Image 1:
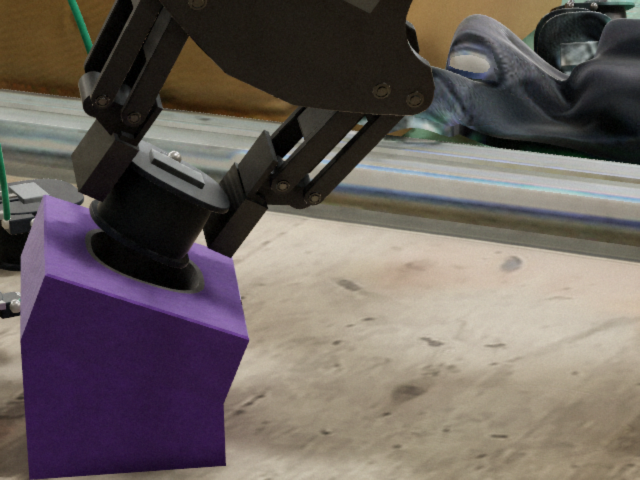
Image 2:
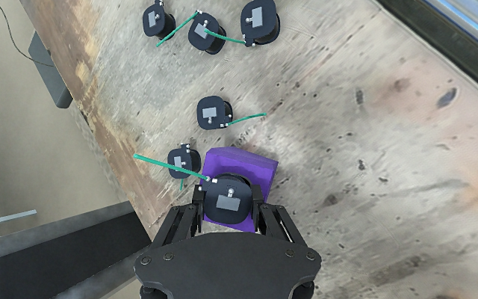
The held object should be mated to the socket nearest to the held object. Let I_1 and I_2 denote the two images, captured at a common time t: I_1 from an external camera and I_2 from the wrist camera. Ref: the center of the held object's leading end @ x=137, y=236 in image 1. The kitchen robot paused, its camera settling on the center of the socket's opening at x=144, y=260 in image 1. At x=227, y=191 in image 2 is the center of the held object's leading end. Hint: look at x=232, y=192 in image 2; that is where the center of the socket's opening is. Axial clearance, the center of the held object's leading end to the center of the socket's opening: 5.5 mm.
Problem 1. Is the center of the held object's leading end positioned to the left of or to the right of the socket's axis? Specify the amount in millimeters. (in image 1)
left, 4.4 mm
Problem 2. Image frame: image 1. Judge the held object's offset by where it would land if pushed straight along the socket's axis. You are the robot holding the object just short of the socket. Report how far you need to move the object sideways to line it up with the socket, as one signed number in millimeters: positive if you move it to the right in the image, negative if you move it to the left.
+4.4 mm
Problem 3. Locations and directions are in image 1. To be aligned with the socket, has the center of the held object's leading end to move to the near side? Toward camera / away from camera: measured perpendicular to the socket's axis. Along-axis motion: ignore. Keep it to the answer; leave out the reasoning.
yes
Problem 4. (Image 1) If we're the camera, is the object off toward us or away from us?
away from us
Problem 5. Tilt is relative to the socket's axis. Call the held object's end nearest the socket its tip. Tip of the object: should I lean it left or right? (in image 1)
Right.
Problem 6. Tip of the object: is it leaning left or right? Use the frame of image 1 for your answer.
Left.
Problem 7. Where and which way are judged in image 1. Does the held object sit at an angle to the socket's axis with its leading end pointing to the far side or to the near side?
near side
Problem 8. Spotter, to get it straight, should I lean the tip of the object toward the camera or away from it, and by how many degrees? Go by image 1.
Away from the camera, 4°
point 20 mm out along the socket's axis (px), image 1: x=169, y=197
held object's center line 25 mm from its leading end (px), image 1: x=181, y=161
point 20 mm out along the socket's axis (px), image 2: x=229, y=202
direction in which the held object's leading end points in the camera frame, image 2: [-0.08, -0.19, 0.98]
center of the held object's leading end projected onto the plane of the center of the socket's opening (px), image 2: x=228, y=189
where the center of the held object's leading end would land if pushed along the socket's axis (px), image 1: x=130, y=253
